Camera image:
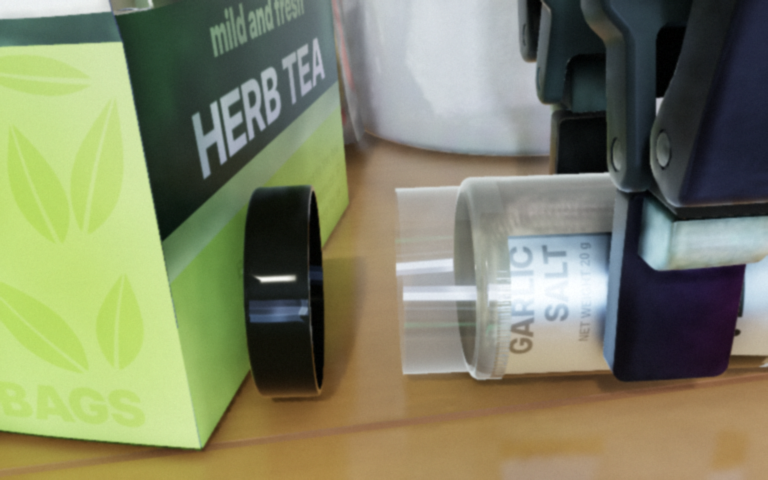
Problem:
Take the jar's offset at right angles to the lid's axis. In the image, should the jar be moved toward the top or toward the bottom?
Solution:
Bottom
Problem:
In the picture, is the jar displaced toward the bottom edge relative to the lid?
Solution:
No
